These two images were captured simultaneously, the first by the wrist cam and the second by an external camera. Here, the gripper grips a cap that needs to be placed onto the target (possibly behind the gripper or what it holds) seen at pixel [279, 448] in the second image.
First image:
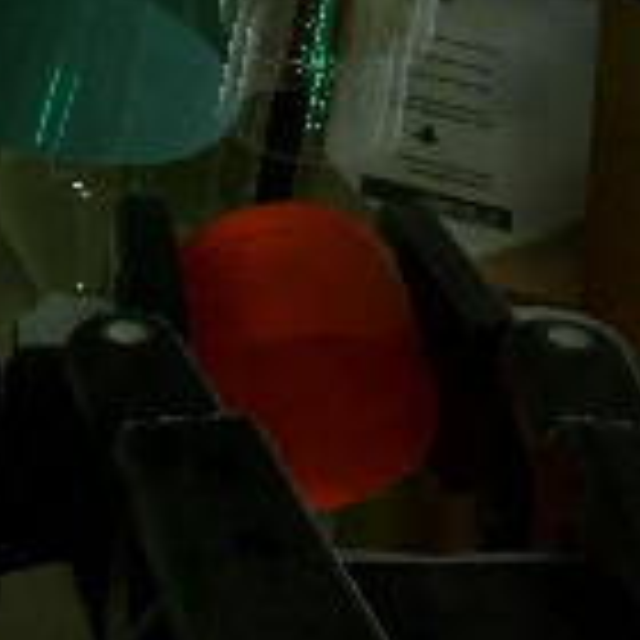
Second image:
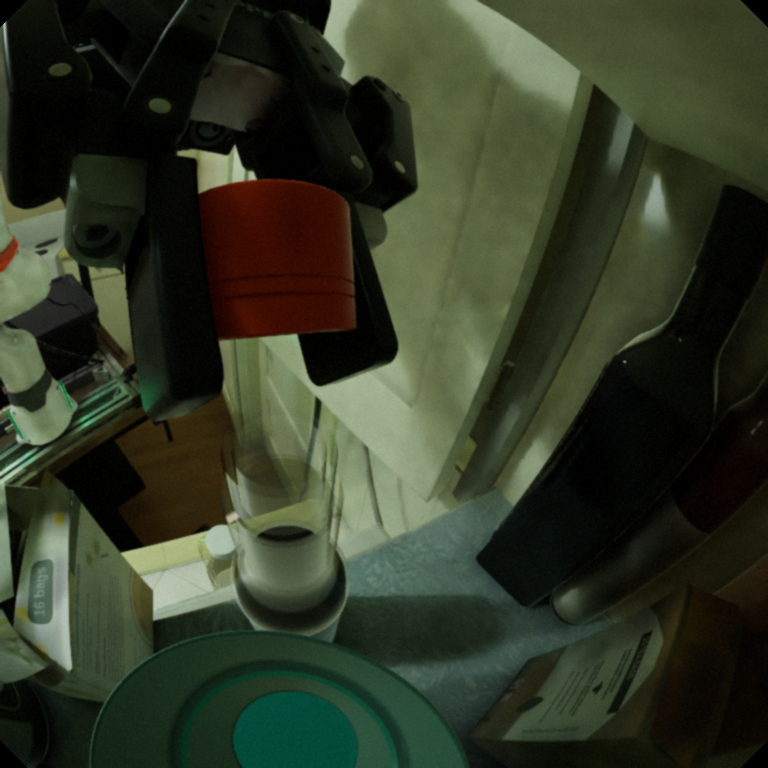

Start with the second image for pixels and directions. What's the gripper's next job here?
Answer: Tilt the cap's back end 4.0° right and 31.6° to the near side, pivoting on its leading end. Shift the cap 1.8 mm right and 2.3 mm to the near side. Then push it straight on.
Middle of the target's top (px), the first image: (306, 126)
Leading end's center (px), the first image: (277, 294)
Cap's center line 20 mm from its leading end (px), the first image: (303, 412)
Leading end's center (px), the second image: (266, 336)
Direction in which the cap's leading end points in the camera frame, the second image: [0.05, 0.99, 0.15]
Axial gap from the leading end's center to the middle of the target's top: 26.7 mm
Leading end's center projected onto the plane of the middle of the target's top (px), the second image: (270, 440)
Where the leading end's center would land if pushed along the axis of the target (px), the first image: (307, 116)
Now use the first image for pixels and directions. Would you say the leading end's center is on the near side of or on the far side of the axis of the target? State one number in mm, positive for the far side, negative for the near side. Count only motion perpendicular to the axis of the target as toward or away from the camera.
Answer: -2.9
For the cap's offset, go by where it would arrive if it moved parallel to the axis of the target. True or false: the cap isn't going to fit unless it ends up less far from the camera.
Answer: False
